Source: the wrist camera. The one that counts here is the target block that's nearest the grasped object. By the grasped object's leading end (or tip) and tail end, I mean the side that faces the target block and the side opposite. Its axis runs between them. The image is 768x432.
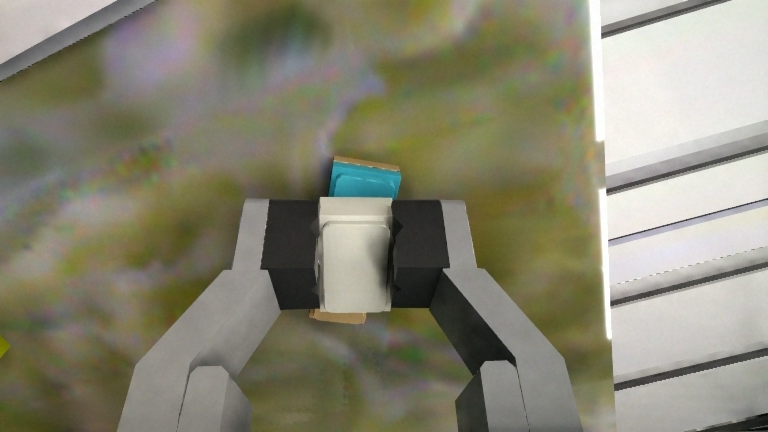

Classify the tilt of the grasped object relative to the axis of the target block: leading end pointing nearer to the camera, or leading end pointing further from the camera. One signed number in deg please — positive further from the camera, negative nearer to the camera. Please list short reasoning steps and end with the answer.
If it were straight, the grasped object would be seen about 32° from end-on
It's seen about 29° from end-on
Its tail end leans 32 - 29 = 3° nearer to the camera, so its leading end points further from the camera
So: 3
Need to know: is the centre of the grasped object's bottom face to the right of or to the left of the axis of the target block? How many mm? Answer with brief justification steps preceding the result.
Leading end at (355, 244), target block at (355, 235)
Gap along the axis ≈ 3.8 mm
Pushed straight on, it lands at (355, 235)
Its miss has a component of 0.3 px to the left
Scale that way ≈ 4.2 px/mm
Offset = 0.3 / 4.2 = 0.1 mm
So: 0.1 mm left
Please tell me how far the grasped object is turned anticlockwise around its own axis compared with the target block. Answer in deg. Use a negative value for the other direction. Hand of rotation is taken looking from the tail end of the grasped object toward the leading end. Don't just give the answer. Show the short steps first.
Across its leading end, its midline runs from (321, 244) to (389, 244)
Matched to the target block, that would run from (321, 239) to (388, 249)
So it's rolled about 9° anticlockwise
So: 9
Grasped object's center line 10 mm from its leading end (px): (355, 267)
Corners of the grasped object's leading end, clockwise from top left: (319, 196), (391, 197), (387, 287), (322, 287)
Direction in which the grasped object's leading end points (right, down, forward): [-0.06, -0.43, 0.90]
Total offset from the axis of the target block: 0.1 mm
